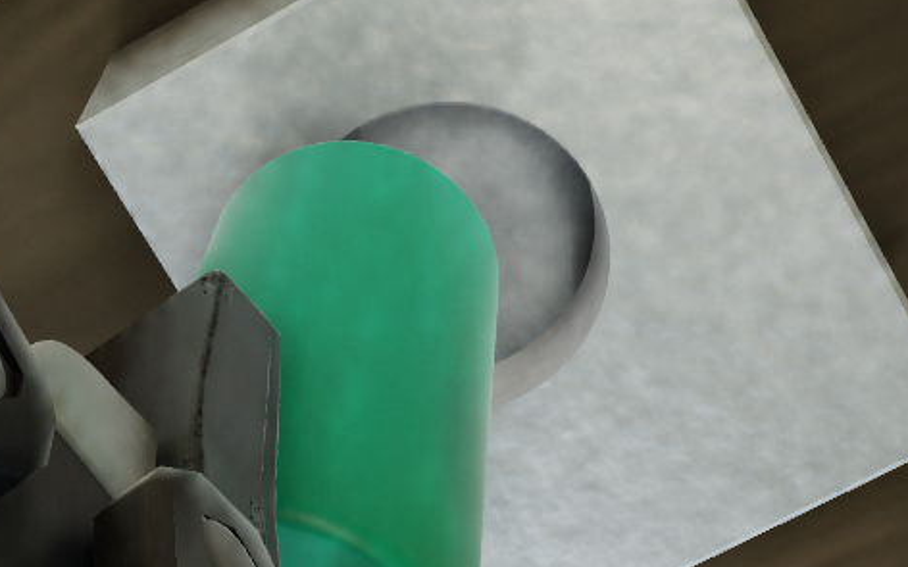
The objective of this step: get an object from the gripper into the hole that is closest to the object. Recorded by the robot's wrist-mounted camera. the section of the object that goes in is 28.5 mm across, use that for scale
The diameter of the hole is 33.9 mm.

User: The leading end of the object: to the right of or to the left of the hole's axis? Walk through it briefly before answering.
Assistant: Leading end at (353, 271), hole at (444, 261)
Gap along the axis ≈ 9.2 mm
Pushed straight in, it lands at (351, 240)
Its miss has a component of 89.4 px left
Scale that way ≈ 9.73 px/mm
Offset = 89.4 / 9.73 = 9.2 mm
Final answer: left
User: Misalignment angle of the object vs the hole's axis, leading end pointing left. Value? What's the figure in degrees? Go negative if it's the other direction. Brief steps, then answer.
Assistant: Leading end at (353, 271)
30 mm back along its center line: (312, 435)
If it were straight, that would be at (359, 396)
The difference has a component of 51.9 px left
At about 12.16 px/mm, that's 51.9 / 12.16 = 4.3 mm
Its rear end leans asin(4.3 / 30) = 8° that way, so its leading end points right
Final answer: -8
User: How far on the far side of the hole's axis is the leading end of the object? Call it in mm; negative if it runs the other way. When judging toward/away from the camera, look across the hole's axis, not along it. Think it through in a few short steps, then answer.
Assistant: Leading end at (353, 271), hole at (444, 261)
Gap along the axis ≈ 9.2 mm
Pushed straight in, it lands at (351, 240)
Its miss has a component of 31.4 px to the near side
Scale that way ≈ 9.19 px/mm
Offset = 31.4 / 9.19 = 3.4 mm
Final answer: -3.4
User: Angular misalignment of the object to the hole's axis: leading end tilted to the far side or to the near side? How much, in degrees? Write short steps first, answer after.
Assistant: Leading end at (353, 271)
30 mm back along its center line: (312, 435)
If it were straight, that would be at (359, 396)
The difference has a component of 36.2 px to the far side
At about 11.3 px/mm, that's 36.2 / 11.3 = 3.2 mm
Its rear end leans asin(3.2 / 30) = 6° that way, so its leading end points to the near side
Final answer: 6 degrees to the near side
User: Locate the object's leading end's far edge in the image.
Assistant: (372, 398)
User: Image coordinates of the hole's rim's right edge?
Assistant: (611, 243)
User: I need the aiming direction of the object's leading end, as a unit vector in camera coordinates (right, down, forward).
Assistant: [0.18, -0.35, 0.92]
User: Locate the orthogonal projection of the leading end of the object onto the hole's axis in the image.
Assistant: (450, 293)
